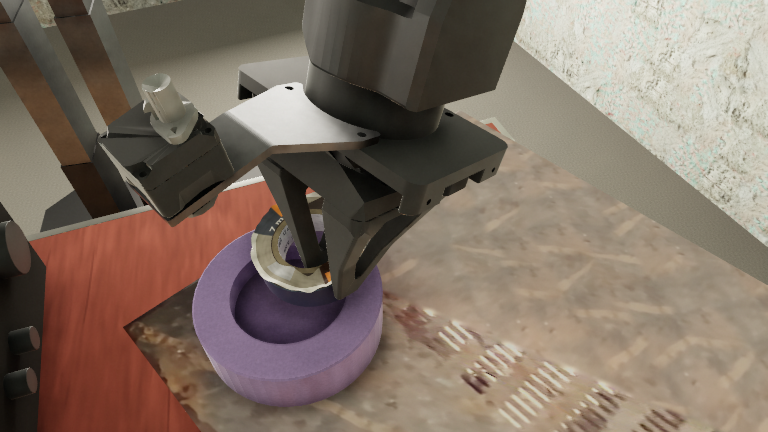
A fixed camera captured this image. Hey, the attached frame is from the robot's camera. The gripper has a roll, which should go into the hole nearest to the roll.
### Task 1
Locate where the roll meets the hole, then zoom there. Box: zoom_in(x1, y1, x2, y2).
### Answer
zoom_in(190, 132, 490, 432)
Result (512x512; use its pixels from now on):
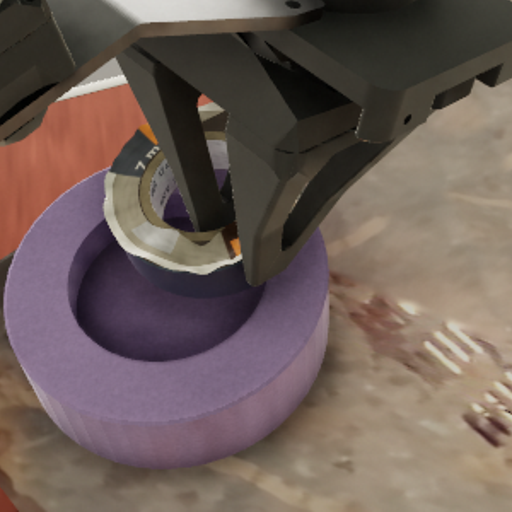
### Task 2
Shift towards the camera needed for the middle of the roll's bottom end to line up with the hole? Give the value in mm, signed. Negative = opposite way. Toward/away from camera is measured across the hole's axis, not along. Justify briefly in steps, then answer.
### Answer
Leading end at (214,213), hole at (168,271)
Gap along the axis ≈ 5.9 mm
Pushed straight in, it lands at (216,223)
Its miss has a component of 36.8 px further from the camera
Scale that way ≈ 2.51 px/mm
Offset = 36.8 / 2.51 = 14.7 mm
So: 14.7
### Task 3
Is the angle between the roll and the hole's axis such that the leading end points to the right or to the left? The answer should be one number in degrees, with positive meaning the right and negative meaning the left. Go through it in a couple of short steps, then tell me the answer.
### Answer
Leading end at (214,213)
10 mm back along its center line: (208,197)
If it were straight, that would be at (211,194)
The difference has a component of 3.4 px to the left
At about 3.18 px/mm, that's 3.4 / 3.18 = 1.1 mm
Its upper end leans asin(1.1 / 10) = 6° that way, so its leading end points to the right
So: 6
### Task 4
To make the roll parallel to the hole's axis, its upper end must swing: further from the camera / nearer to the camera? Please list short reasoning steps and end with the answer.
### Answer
Leading end at (214,213)
10 mm back along its center line: (208,197)
If it were straight, that would be at (211,194)
The difference has a component of 2.2 px nearer to the camera
At about 2.46 px/mm, that's 2.2 / 2.46 = 0.9 mm
Its upper end leans asin(0.9 / 10) = 5° that way, so its leading end points further from the camera
So: Further
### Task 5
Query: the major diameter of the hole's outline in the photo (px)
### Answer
203
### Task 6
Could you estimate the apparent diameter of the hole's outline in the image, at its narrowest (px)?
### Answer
164
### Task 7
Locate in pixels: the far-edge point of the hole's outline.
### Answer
(155,195)
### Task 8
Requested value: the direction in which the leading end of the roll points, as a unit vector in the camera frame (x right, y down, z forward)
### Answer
[0.07, 0.57, 0.82]
